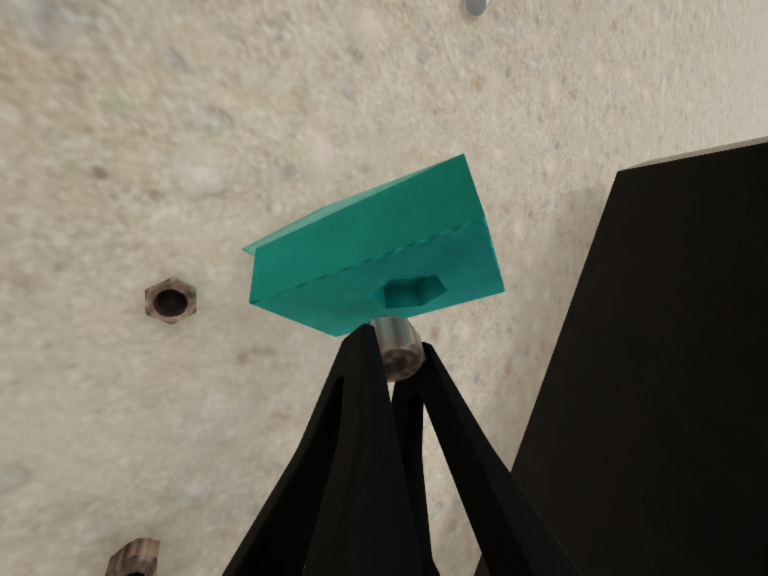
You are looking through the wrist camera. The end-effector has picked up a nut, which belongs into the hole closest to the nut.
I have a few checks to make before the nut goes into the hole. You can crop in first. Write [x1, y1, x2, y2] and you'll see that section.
[270, 160, 510, 400]
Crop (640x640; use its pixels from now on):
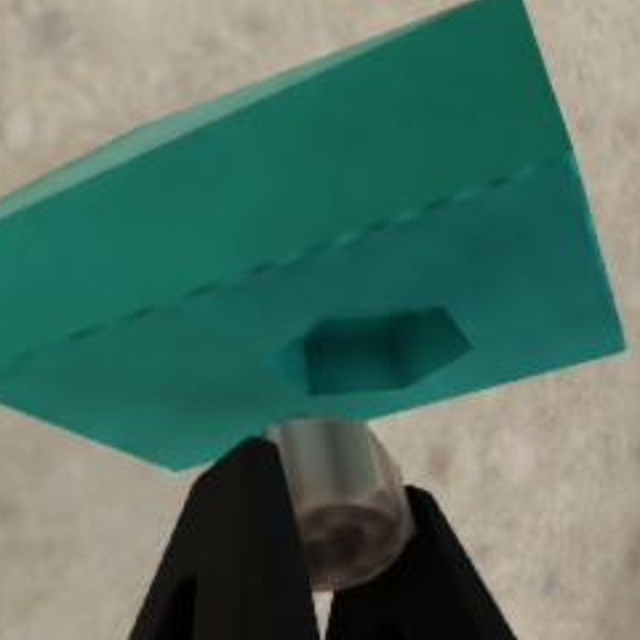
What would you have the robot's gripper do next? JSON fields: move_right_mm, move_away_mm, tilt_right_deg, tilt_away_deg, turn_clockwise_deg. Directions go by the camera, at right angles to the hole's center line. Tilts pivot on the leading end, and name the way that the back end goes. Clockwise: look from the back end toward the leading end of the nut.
{"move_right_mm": 9.6, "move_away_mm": -1.7, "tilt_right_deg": -3, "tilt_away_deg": 20, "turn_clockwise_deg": 0}
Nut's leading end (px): (307, 445)
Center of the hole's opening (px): (369, 356)
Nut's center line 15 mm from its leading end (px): (323, 547)
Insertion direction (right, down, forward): [-0.10, -0.89, 0.45]
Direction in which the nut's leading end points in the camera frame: [-0.12, -0.67, 0.73]
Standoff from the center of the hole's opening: 11 mm
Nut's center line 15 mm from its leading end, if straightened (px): (320, 564)
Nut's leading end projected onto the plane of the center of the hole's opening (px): (299, 370)
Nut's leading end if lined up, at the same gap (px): (381, 431)
